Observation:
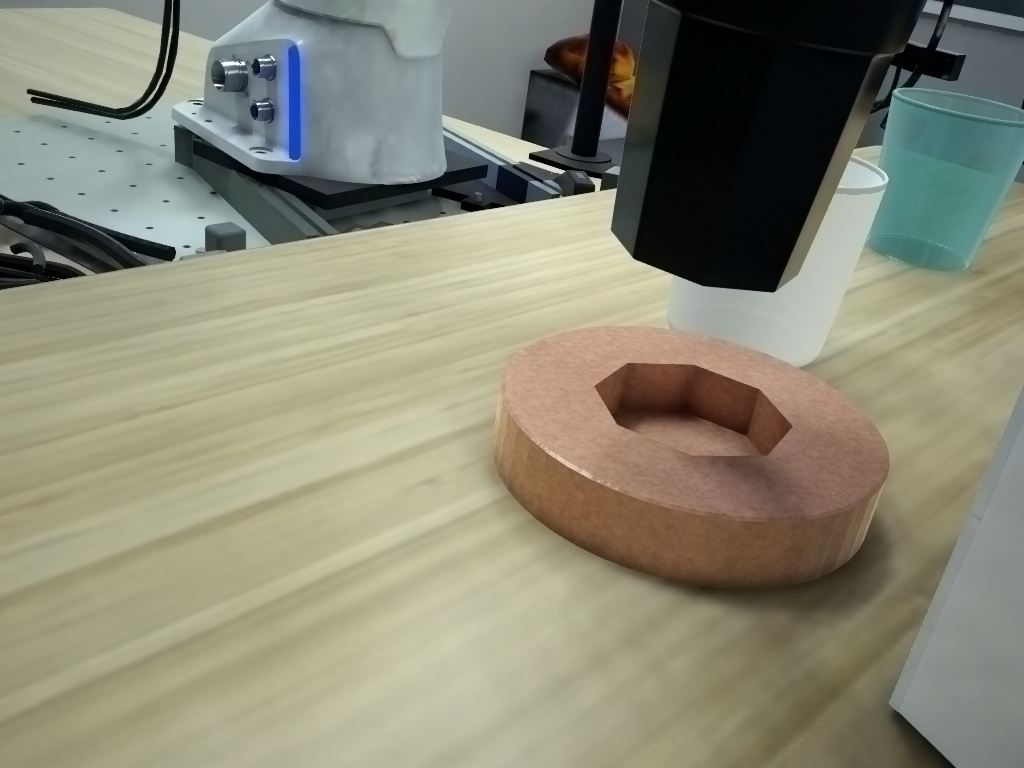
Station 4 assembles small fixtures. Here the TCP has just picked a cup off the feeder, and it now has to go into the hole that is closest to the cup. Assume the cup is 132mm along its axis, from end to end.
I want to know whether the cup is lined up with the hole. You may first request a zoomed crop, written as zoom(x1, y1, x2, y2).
zoom(404, 0, 1024, 620)
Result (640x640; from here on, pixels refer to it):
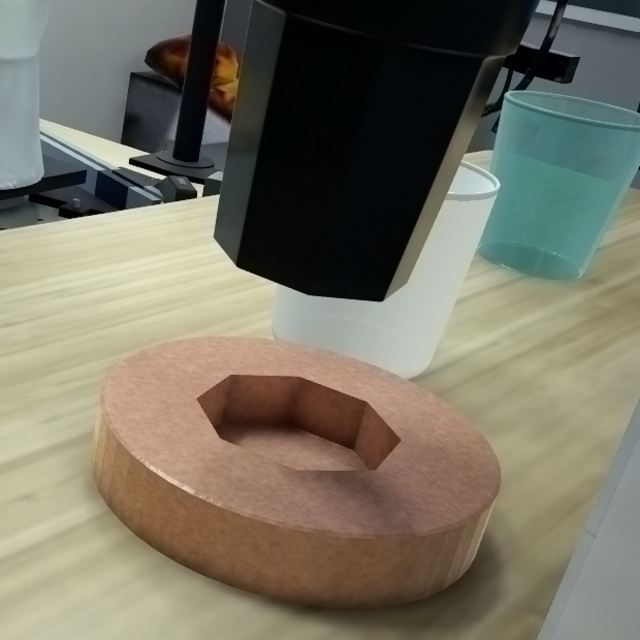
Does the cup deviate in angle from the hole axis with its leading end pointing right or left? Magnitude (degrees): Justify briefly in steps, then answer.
Leading end at (308, 261)
50 mm back along its center line: (364, 75)
If it were straight, that would be at (353, 73)
The difference has a component of 10.6 px right
At about 4.06 px/mm, that's 10.6 / 4.06 = 2.6 mm
Its top leans asin(2.6 / 50) = 3° that way, so its leading end points left
Answer: Left, 3 degrees
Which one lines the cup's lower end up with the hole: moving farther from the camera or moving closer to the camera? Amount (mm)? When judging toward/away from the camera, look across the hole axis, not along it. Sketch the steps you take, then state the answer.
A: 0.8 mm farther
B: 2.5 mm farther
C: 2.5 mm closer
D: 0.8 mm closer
Leading end at (308, 261), hole at (297, 419)
Gap along the axis ≈ 48.6 mm
Pushed straight in, it lands at (271, 416)
Its miss has a component of 3.8 px closer to the camera
Scale that way ≈ 1.5 px/mm
Offset = 3.8 / 1.5 = 2.5 mm
Answer: B
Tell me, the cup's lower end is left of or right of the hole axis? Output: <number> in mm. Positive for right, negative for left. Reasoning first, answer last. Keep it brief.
Leading end at (308, 261), hole at (297, 419)
Gap along the axis ≈ 48.6 mm
Pushed straight in, it lands at (271, 416)
Its miss has a component of 25.8 px left
Scale that way ≈ 3.44 px/mm
Offset = 25.8 / 3.44 = 7.5 mm
Answer: -7.5
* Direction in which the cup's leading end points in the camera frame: [-0.18, 0.86, 0.47]
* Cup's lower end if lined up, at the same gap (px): (336, 264)
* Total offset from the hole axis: 7.9 mm
